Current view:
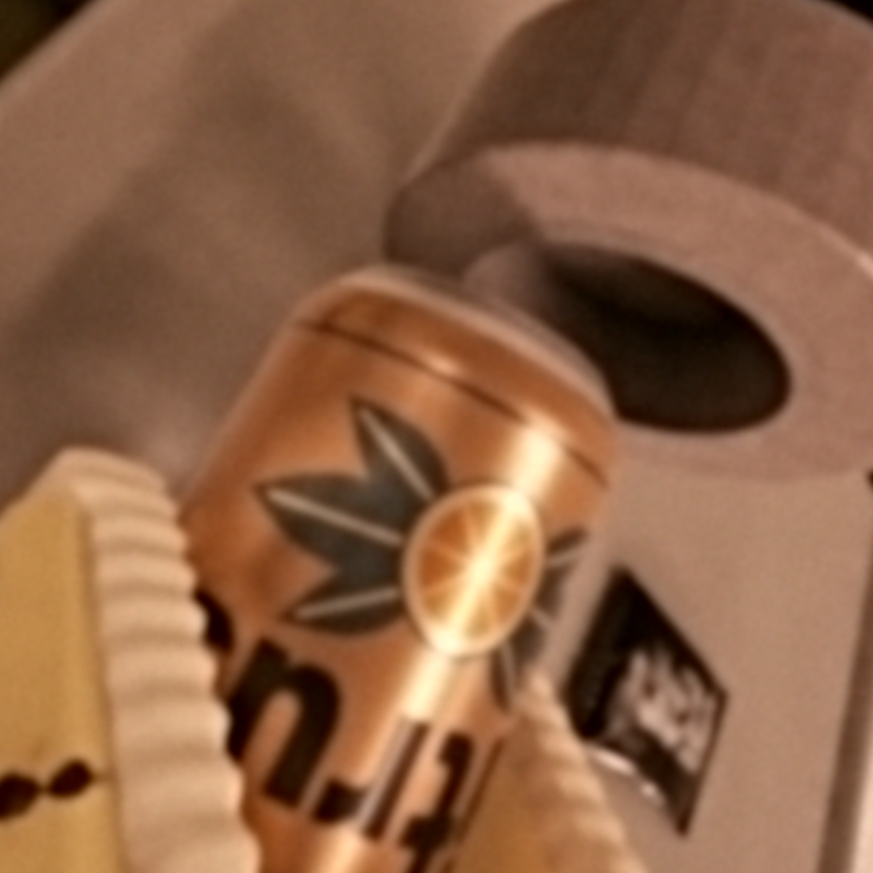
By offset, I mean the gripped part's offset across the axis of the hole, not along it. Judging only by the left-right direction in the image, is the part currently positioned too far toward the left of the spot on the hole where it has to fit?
Yes
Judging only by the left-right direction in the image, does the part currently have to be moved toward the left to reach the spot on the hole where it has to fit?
No
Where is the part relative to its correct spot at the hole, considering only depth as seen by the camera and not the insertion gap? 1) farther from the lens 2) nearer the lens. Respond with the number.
2
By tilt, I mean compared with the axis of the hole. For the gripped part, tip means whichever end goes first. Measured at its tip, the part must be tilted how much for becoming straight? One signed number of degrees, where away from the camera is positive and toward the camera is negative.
+9°
